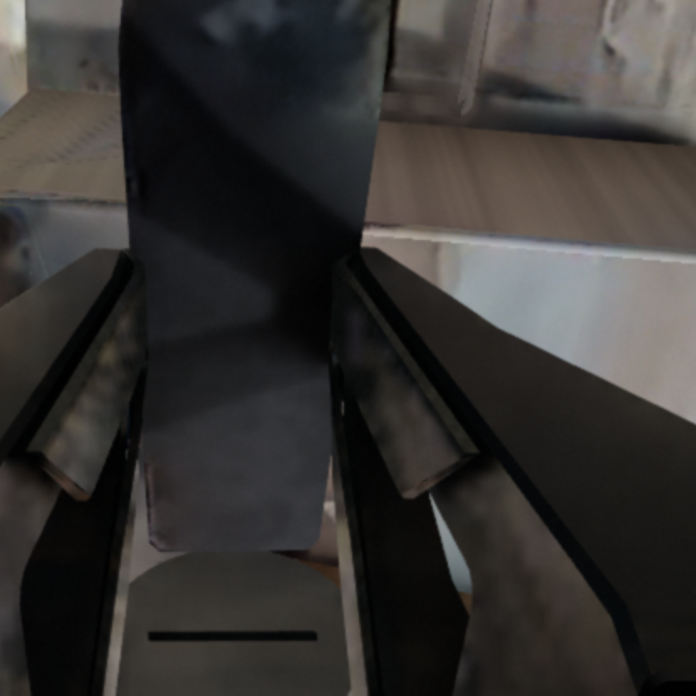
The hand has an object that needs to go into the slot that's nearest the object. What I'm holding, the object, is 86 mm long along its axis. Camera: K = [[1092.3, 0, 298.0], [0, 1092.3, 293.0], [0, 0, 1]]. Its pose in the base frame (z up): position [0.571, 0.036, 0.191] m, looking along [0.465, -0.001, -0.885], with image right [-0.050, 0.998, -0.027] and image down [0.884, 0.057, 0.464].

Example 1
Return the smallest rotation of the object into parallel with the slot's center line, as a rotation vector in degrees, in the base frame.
[0, -10, 1]

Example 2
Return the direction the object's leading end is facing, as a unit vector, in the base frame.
[0.98, -0.02, -0.18]

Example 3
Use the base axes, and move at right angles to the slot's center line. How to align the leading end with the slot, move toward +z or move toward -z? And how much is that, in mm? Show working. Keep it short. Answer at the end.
Move to the right ≈ 0.2 mm, along [0.00, 1.00, -0.06]
Move further from the camera ≈ 3.6 mm, along [0.00, -0.06, -1.00]
z: 0.2 × -0.06 + 3.6 × -1.0 = -3.6 mm
=> -z, 3.6 mm

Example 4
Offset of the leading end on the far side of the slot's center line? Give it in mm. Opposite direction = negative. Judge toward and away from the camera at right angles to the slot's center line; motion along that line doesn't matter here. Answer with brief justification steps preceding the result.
Leading end at [233, 549], slot at [232, 636]
Gap along the axis ≈ 19.3 mm
Pushed straight in, it lands at [230, 655]
Its miss has a component of 19.2 px nearer to the camera
Scale that way ≈ 5.29 px/mm
Offset = 19.2 / 5.29 = 3.6 mm
=> -3.6

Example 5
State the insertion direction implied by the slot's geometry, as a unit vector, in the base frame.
[1.00, 0.00, 0.00]

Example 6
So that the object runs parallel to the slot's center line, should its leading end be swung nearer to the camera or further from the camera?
Nearer

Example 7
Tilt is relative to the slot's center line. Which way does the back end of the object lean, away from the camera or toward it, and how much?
Toward the camera, 10 degrees.
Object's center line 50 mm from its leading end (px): [245, 242]
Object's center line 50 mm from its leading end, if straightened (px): [243, 200]
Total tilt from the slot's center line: 10°
